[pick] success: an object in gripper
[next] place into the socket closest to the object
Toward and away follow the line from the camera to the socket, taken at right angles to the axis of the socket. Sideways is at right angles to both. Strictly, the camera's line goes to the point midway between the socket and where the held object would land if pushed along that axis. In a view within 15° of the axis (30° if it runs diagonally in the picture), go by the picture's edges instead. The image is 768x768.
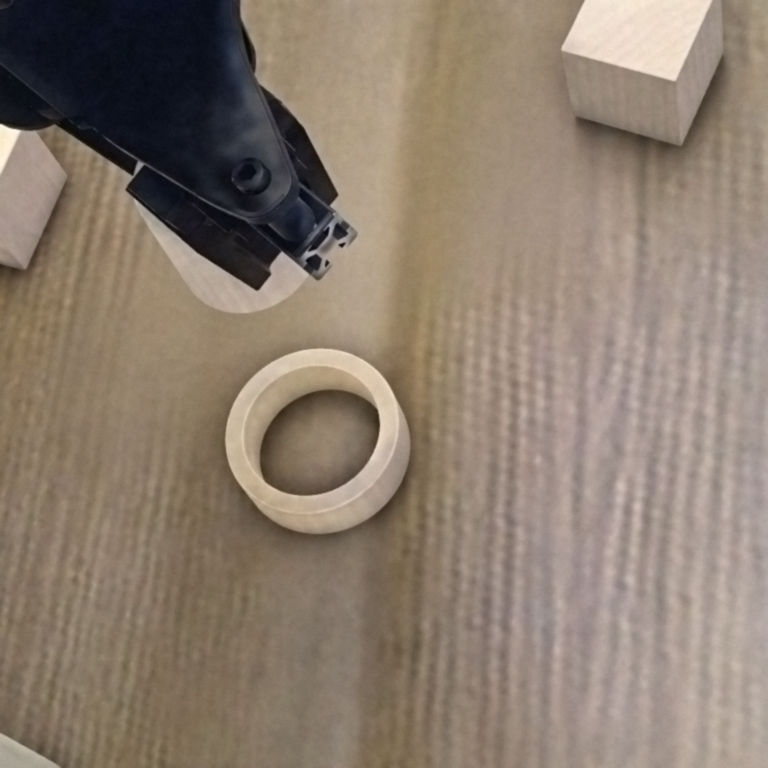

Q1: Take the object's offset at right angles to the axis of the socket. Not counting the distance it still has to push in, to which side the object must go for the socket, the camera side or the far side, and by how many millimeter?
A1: To the camera side, 12.1 mm.

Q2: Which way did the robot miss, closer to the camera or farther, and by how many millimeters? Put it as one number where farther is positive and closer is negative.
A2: +12.1 mm

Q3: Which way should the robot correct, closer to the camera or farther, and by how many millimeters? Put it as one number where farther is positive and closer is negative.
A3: -12.1 mm

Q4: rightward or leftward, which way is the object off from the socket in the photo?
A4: rightward

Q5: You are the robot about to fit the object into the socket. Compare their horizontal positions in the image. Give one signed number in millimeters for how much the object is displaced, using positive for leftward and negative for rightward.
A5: -8.7 mm
